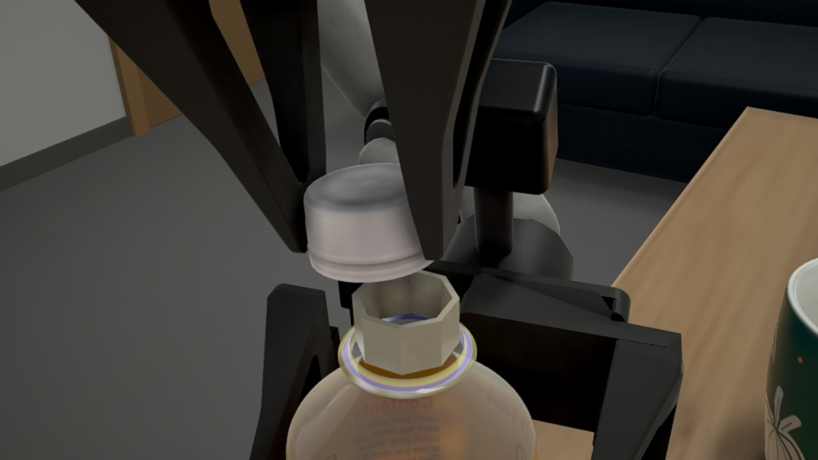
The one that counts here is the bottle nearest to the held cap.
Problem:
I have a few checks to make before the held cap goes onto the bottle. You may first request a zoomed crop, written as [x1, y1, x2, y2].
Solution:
[290, 120, 530, 360]
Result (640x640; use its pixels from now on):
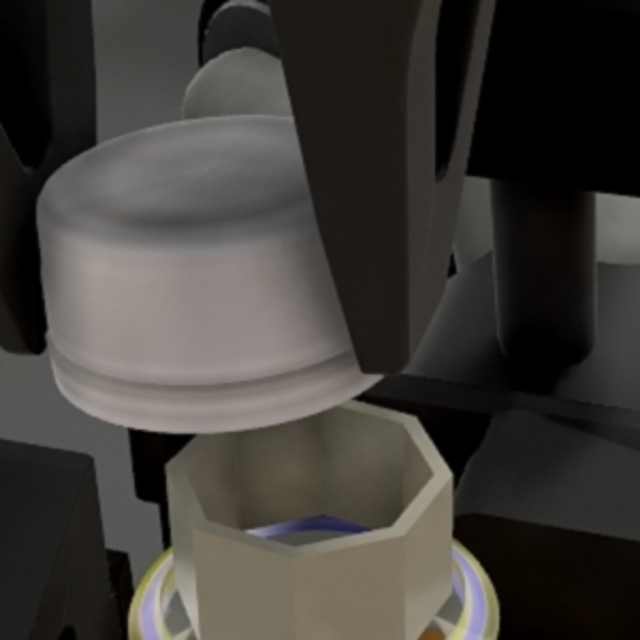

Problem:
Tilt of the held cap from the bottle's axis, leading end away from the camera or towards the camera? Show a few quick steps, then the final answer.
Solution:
If it were straight, the held cap would be seen about 58° from end-on
It's seen about 64° from end-on
Its top leans 64 - 58 = 6° away from the camera, so its leading end points towards the camera
Final answer: towards

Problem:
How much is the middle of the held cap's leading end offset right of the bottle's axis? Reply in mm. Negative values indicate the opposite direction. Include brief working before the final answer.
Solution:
Leading end at (230, 347), bottle at (308, 470)
Gap along the axis ≈ 8.1 mm
Pushed straight on, it lands at (234, 427)
Its miss has a component of 71.1 px left
Scale that way ≈ 11.78 px/mm
Offset = 71.1 / 11.78 = 6.0 mm
Final answer: -6.0

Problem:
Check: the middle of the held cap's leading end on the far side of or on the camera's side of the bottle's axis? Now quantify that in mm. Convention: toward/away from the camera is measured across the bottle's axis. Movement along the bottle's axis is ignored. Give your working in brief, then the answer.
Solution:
Leading end at (230, 347), bottle at (308, 470)
Gap along the axis ≈ 8.1 mm
Pushed straight on, it lands at (234, 427)
Its miss has a component of 46.2 px away from the camera
Scale that way ≈ 6.67 px/mm
Offset = 46.2 / 6.67 = 6.9 mm
Final answer: 6.9 mm to the far side

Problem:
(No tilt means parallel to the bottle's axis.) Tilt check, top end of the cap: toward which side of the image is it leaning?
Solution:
Left
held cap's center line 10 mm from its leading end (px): (217, 239)
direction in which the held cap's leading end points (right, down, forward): [0.09, 0.90, 0.42]
